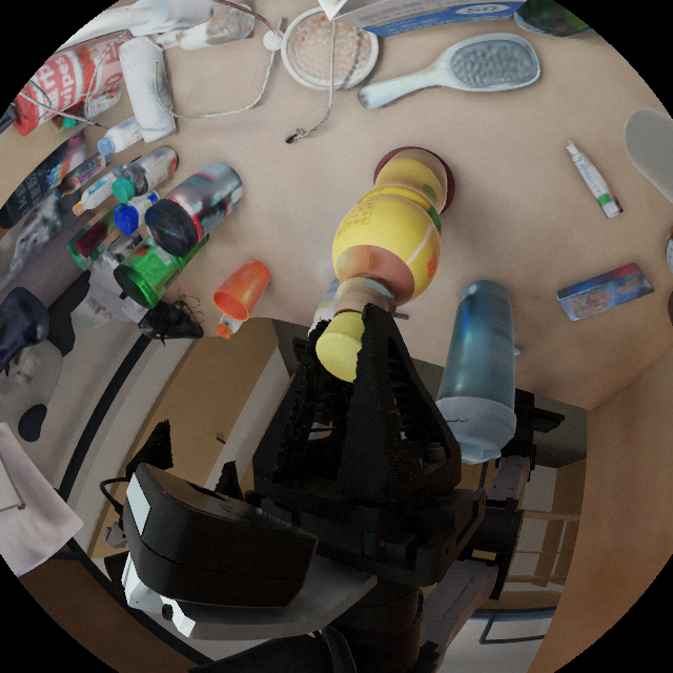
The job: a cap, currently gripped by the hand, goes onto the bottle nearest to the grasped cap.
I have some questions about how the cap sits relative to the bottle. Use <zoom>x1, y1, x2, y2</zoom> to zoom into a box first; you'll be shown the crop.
<zoom>310, 280, 420, 390</zoom>
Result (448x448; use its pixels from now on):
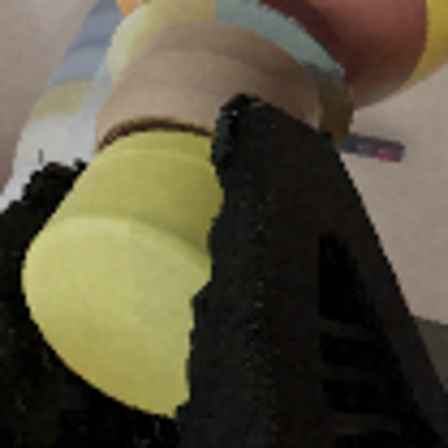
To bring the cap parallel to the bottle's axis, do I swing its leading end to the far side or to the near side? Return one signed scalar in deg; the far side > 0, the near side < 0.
-11
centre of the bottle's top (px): (188, 183)
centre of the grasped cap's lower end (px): (197, 235)
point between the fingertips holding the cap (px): (171, 148)
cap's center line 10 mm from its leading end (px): (163, 289)
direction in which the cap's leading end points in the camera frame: [0.44, -0.61, 0.66]
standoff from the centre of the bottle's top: 5.9 mm
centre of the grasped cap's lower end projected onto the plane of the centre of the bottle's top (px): (212, 198)
